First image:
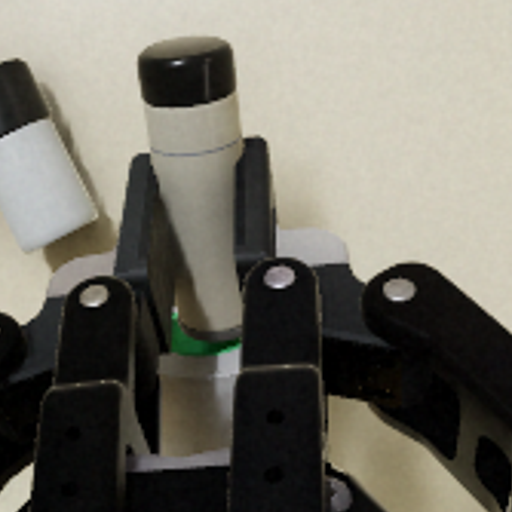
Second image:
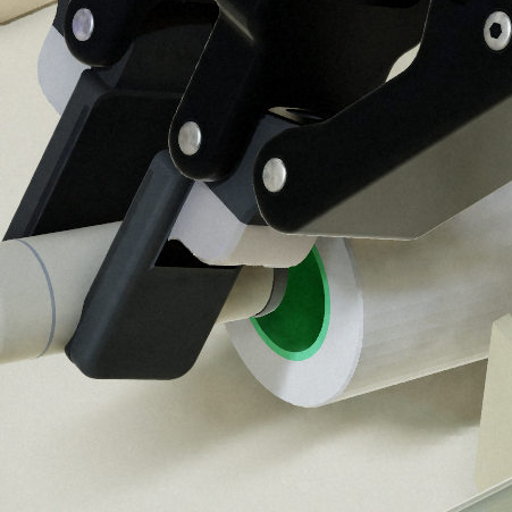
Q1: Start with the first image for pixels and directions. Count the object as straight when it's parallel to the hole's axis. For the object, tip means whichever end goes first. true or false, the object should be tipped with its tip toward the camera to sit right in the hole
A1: true

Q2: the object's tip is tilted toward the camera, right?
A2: no

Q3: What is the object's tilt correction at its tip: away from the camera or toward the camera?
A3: The tip needs 2° toward the camera.

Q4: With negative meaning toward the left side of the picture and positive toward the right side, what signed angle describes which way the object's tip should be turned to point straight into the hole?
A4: +3°

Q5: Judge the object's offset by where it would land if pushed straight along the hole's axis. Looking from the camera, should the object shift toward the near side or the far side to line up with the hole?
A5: Far side

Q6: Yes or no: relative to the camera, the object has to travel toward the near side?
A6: No

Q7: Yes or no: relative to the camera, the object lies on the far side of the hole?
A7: No

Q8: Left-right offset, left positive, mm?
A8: -2 mm

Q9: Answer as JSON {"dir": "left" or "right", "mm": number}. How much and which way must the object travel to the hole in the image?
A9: {"dir": "left", "mm": 2}

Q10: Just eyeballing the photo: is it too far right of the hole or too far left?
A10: It's too far right.
